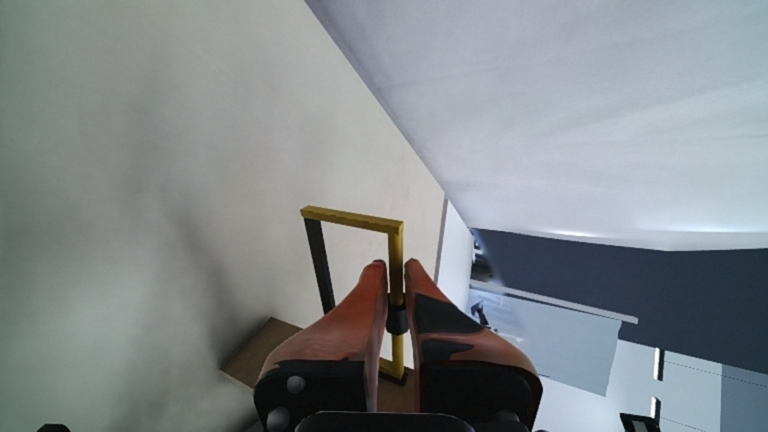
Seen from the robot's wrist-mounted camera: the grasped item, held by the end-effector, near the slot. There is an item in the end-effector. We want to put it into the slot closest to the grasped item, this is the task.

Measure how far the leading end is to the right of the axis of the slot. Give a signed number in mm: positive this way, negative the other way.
-0.3
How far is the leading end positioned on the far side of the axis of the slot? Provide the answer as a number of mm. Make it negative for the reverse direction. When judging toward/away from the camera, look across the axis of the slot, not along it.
2.5
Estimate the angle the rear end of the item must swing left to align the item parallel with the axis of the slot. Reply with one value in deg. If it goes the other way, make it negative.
5
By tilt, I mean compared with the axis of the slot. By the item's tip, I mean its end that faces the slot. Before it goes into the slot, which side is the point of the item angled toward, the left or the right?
It's angled toward the left.
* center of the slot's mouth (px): [366, 364]
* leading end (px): [364, 359]
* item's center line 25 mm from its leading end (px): [361, 334]
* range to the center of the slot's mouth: 19.0 cm
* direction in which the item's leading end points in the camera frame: [0.04, 0.89, 0.45]
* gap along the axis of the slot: 2.5 mm
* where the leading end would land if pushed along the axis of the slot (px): [365, 361]
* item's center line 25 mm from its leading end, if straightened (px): [358, 334]
